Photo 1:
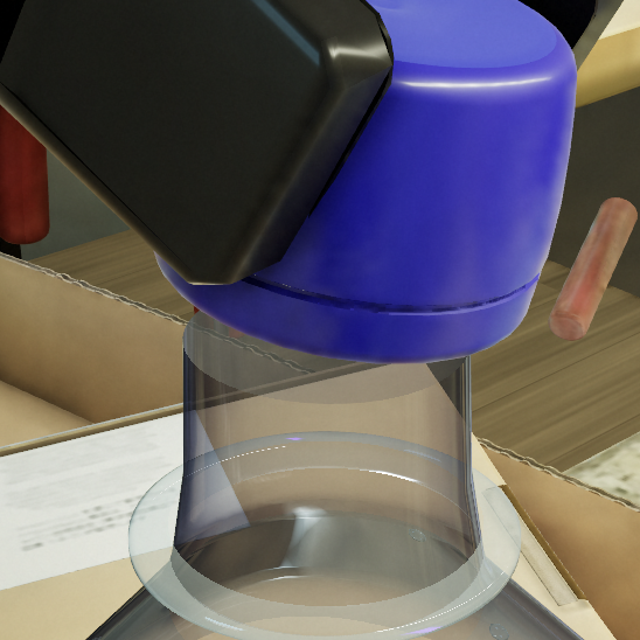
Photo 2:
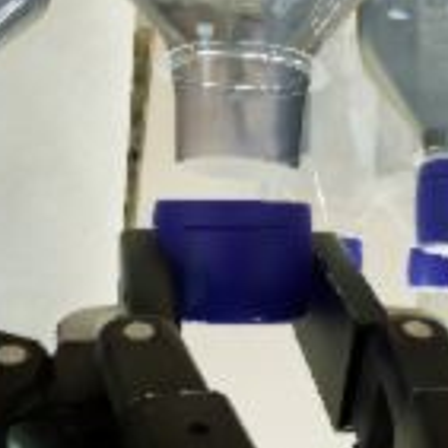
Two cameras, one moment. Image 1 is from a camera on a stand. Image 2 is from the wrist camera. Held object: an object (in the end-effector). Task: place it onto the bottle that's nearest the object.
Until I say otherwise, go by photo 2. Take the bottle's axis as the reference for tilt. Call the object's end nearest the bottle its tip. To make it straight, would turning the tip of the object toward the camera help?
No
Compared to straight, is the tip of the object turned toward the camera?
Yes
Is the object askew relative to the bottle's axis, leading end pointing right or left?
left
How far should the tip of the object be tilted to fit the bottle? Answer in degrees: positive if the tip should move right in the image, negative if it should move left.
+3°
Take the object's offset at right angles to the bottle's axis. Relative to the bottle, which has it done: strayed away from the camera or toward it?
away
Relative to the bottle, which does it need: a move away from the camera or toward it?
toward
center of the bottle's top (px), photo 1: [327, 335]
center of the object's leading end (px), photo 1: [343, 278]
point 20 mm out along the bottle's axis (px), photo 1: [326, 91]
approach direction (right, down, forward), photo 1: [-0.09, 0.83, 0.54]
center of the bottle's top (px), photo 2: [236, 169]
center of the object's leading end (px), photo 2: [232, 200]
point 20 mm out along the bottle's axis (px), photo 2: [230, 278]
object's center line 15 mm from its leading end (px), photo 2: [231, 281]
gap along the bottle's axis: 5.6 mm
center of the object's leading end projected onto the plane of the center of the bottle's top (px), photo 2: [234, 171]
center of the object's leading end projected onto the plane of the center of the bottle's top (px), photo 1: [343, 342]
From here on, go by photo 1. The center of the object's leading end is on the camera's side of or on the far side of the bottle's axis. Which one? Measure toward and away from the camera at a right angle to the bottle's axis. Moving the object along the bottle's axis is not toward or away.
camera's side
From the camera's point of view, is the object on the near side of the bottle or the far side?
The near side.
